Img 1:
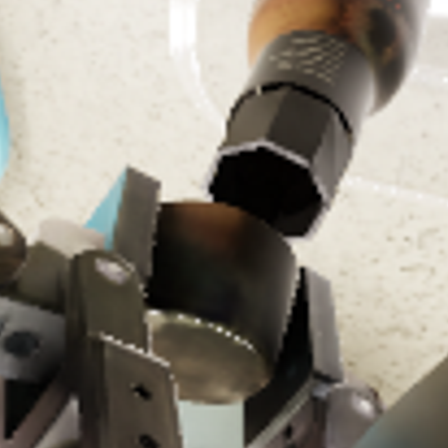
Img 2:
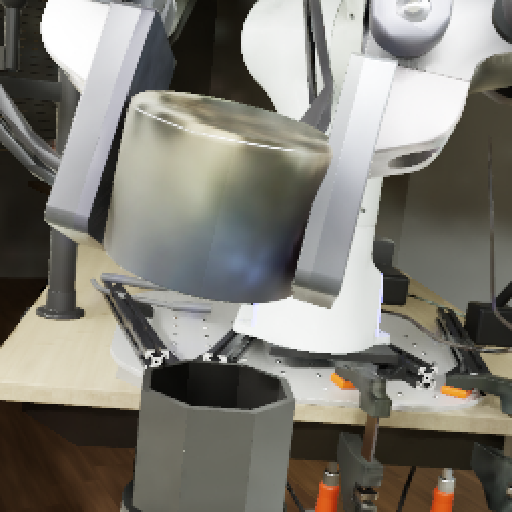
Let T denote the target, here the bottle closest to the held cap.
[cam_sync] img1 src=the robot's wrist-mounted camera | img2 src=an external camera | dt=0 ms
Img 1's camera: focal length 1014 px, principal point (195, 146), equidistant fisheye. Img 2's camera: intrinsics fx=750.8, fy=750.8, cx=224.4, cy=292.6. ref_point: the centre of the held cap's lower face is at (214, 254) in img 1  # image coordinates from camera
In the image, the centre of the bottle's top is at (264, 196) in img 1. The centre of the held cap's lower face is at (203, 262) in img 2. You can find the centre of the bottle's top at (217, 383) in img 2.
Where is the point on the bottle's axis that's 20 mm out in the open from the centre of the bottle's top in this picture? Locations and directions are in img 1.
(238, 256)
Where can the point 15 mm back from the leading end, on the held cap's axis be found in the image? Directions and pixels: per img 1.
(193, 317)
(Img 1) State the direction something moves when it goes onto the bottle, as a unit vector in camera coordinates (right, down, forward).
[0.31, -0.55, 0.78]
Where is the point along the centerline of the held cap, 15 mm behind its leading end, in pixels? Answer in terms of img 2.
(221, 176)
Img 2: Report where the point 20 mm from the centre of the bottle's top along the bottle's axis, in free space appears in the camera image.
(228, 272)
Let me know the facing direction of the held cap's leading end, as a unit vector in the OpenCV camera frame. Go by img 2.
[-0.21, 0.90, 0.38]
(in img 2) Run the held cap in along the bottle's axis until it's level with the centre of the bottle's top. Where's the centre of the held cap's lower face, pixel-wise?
(192, 383)
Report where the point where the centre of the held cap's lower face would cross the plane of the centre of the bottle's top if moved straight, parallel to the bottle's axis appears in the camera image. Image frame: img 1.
(244, 190)
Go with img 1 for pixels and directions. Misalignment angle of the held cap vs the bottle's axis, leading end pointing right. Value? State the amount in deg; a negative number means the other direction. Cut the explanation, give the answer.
-6
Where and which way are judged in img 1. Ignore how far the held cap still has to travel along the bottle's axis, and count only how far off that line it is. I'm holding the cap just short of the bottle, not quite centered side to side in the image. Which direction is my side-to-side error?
Leftward.
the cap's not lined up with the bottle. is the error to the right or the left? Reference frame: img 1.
to the left
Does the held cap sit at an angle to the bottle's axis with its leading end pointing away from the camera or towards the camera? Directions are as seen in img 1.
Towards
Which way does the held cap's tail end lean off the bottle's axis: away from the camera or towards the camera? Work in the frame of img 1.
Away
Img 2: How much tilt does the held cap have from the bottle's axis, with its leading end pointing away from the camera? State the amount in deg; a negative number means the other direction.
11
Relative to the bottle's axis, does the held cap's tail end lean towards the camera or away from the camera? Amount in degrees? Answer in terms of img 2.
11 degrees towards
